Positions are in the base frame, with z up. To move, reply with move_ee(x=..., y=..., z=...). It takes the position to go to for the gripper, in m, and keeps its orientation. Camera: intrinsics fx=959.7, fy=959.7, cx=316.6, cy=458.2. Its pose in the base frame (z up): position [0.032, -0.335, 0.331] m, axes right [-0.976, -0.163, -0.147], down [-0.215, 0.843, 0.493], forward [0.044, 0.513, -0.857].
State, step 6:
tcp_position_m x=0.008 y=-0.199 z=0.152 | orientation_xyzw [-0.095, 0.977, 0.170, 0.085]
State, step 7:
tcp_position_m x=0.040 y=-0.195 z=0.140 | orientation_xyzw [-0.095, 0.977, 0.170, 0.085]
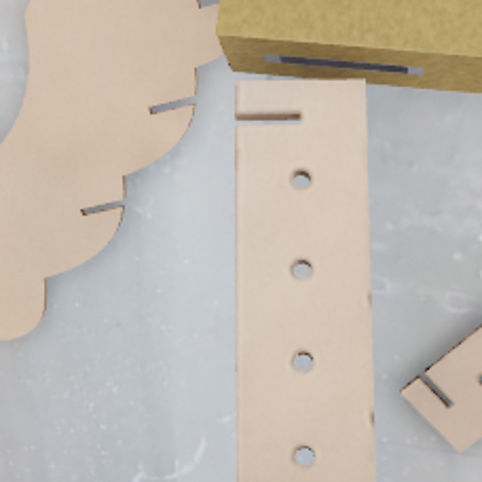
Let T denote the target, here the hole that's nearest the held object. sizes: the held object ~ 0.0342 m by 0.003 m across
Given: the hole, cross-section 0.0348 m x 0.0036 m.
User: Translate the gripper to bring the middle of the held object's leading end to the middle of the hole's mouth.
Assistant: move_ee(x=0.030, y=-0.200, z=0.131)
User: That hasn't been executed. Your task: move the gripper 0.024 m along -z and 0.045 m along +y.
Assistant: move_ee(x=0.040, y=-0.150, z=0.116)
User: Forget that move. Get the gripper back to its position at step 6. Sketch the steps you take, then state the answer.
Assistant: Now at x=0.040 y=-0.195 z=0.140
Move by x=-0.032 y=-0.004 z=0.012
x: 0.040 - 0.032 = 0.008
y: -0.195 - 0.004 = -0.199
z: 0.140 + 0.012 = 0.152
Answer: move_ee(x=0.008, y=-0.199, z=0.152)
